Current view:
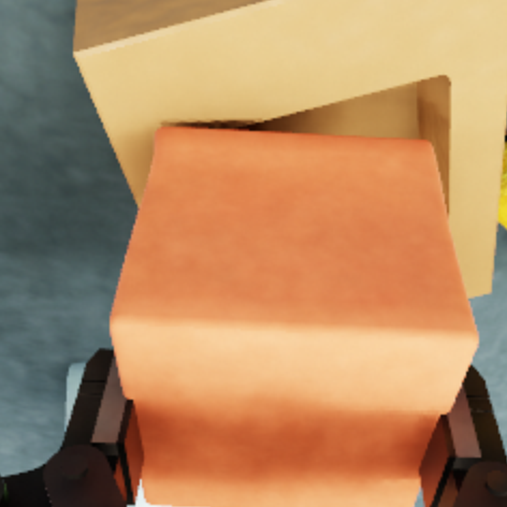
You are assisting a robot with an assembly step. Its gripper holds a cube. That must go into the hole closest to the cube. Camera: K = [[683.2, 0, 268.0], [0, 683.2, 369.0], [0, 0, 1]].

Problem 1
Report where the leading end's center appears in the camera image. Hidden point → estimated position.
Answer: (286, 239)
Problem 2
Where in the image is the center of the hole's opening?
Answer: (327, 219)
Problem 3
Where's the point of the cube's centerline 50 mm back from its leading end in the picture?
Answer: (284, 371)
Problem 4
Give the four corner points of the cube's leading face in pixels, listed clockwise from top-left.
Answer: (155, 122), (432, 136), (385, 327), (173, 317)
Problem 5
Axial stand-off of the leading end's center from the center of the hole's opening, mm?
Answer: 7 mm
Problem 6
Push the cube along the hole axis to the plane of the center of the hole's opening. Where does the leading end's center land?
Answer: (282, 223)
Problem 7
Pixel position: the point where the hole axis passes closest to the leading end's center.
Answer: (332, 235)
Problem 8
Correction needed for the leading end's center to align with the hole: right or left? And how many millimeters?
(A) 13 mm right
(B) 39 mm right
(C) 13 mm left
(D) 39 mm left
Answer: A
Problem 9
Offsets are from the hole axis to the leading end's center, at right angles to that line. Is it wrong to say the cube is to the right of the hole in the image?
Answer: Yes
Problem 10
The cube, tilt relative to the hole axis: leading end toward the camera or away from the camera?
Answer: away
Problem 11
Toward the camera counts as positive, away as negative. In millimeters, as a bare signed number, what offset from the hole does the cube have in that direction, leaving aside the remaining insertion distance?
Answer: 4
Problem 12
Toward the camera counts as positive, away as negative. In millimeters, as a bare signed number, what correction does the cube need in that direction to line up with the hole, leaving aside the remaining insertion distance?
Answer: -4
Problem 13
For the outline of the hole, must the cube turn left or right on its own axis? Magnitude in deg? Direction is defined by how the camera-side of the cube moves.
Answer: left, 13 degrees
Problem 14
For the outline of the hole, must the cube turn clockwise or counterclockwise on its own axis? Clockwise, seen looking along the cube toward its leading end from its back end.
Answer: counterclockwise
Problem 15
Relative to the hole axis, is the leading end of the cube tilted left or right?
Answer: right
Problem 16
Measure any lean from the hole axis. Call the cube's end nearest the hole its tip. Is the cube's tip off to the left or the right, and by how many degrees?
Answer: The right, 9°
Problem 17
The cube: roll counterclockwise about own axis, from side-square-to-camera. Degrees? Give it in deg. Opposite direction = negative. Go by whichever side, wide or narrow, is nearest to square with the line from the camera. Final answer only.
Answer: -3
